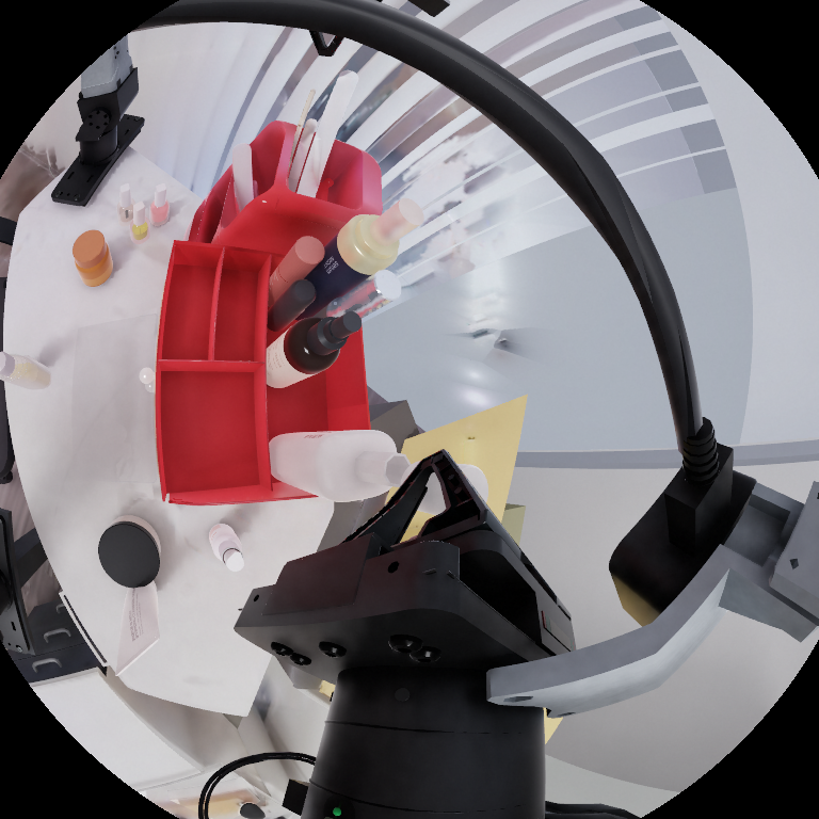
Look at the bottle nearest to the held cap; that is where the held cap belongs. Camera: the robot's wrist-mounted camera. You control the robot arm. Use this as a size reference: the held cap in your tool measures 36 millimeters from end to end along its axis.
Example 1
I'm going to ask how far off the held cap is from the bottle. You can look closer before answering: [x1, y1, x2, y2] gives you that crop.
[330, 390, 450, 510]
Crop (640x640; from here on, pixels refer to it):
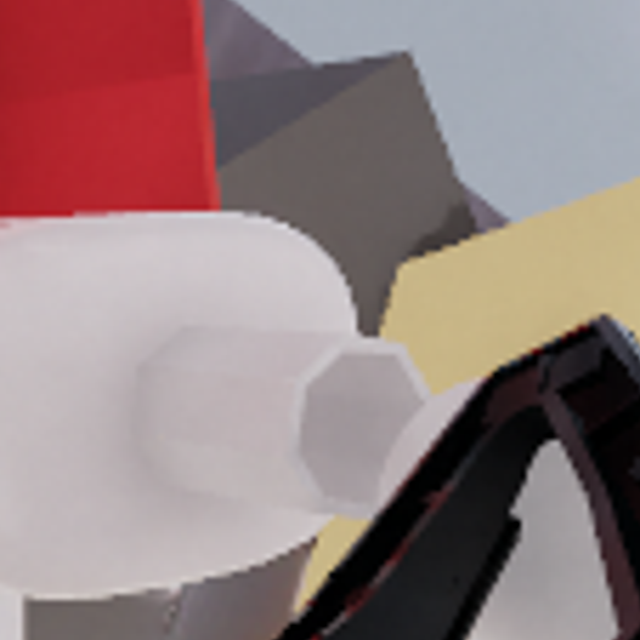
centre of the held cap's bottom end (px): [489, 511]
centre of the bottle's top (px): [363, 427]
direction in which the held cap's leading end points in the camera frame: [-0.55, 0.09, 0.83]
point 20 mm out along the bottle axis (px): [489, 441]
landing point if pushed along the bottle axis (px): [351, 489]
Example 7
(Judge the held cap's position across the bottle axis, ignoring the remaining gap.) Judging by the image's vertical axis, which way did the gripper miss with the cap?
Down
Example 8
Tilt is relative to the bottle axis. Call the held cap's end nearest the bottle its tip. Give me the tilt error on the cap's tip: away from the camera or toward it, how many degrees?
Away from the camera, 6.8°
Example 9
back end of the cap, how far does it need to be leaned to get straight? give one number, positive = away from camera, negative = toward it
+6.8°
